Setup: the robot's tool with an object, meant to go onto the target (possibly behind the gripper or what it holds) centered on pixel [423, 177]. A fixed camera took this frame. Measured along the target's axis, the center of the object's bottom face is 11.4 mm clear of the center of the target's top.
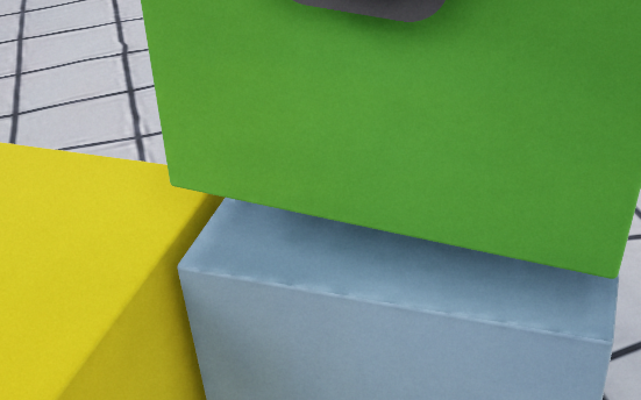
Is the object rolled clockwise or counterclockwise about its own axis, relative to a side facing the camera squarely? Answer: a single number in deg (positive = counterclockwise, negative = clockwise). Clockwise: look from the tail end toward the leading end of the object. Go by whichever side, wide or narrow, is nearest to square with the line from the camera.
-12

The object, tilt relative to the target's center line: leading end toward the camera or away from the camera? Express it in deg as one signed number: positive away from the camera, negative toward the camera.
1

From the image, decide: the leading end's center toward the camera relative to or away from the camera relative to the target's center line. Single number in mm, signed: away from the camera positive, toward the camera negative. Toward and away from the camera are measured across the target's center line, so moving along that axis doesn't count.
3.7

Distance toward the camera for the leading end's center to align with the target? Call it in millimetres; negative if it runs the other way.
3.7

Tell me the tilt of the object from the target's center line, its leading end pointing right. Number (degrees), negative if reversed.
-3

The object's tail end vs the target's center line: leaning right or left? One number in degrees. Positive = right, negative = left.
3

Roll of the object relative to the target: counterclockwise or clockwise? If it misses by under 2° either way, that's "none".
none
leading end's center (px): (429,114)
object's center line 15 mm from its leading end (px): (434,38)
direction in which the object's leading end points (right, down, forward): [0.06, 0.79, 0.60]
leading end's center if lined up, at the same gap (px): (424,124)
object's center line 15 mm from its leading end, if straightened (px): (430,38)
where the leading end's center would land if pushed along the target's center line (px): (429,166)
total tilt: 3°
